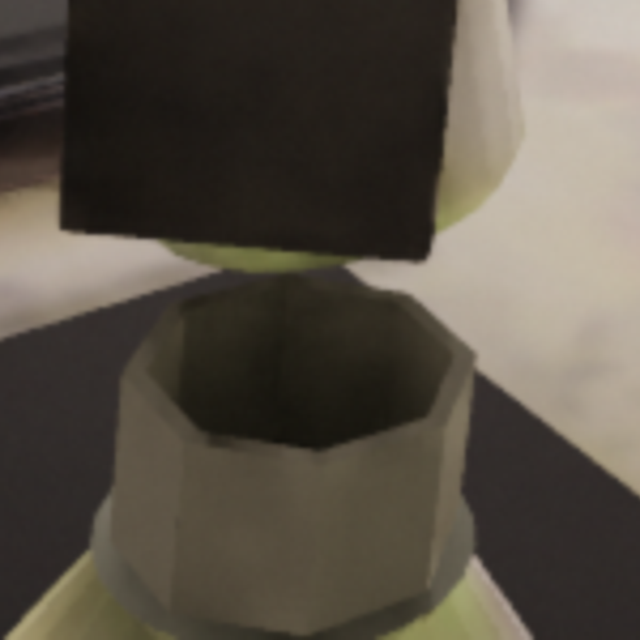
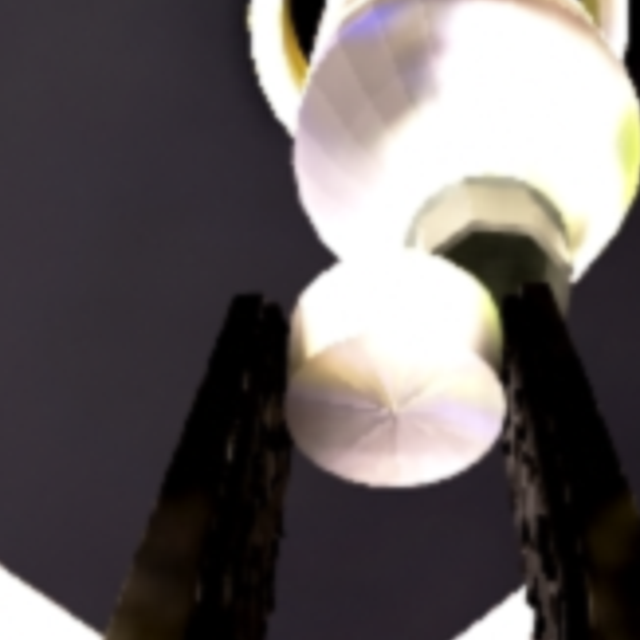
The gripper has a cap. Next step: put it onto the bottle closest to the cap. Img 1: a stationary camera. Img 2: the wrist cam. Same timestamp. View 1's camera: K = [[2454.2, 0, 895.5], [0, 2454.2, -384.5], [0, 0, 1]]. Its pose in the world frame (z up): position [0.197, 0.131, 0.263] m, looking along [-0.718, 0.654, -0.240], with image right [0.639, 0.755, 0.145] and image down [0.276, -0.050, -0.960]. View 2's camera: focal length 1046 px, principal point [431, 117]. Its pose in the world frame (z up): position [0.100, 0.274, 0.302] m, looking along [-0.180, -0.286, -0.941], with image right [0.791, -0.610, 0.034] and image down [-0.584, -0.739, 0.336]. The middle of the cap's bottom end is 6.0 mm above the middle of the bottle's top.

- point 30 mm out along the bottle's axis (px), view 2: [518, 416]
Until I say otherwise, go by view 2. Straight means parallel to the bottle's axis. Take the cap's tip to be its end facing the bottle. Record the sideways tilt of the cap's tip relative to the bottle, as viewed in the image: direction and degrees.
Right, 1.6°
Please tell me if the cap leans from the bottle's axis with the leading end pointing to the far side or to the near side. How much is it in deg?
near side, 11.7°
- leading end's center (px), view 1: [329, 182]
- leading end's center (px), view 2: [396, 322]
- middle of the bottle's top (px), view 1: [305, 363]
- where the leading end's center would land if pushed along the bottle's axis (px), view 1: [322, 255]
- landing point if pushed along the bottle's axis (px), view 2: [395, 301]
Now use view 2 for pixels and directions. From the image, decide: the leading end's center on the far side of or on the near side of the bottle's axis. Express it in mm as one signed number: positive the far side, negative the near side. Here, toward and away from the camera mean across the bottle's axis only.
0
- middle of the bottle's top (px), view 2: [495, 290]
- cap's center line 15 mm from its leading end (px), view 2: [395, 404]
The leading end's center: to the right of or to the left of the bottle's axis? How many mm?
left, 14 mm
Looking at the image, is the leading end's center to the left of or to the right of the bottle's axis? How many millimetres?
left, 14 mm
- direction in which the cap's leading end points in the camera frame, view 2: [-0.02, -0.52, 0.85]
